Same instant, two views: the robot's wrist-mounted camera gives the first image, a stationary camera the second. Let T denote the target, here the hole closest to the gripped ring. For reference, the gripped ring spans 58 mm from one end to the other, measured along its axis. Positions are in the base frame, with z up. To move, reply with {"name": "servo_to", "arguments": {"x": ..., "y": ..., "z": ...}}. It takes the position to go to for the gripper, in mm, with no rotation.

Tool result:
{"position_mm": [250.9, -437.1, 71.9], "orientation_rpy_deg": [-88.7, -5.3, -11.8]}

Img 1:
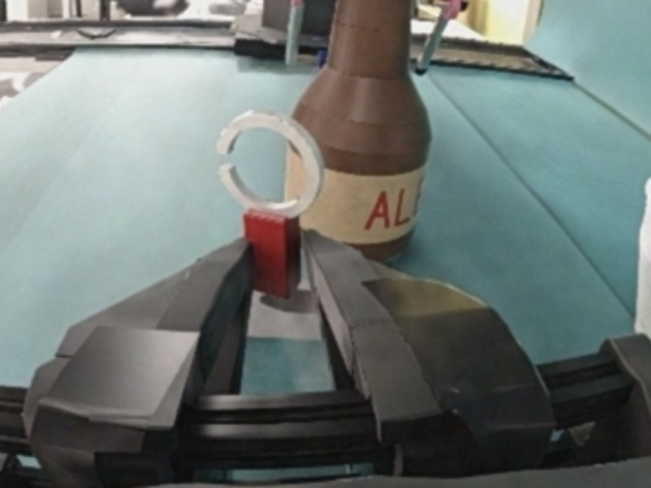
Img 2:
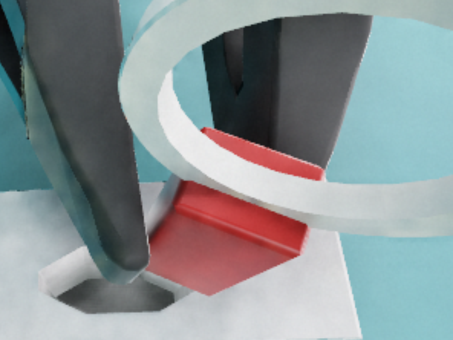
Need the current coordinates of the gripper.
[250.9, -437.1, 71.9]
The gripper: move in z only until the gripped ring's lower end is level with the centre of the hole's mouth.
{"name": "servo_to", "arguments": {"x": 250.9, "y": -437.1, "z": 64.2}}
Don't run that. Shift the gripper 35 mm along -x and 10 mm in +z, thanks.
{"name": "servo_to", "arguments": {"x": 215.9, "y": -437.1, "z": 81.9}}
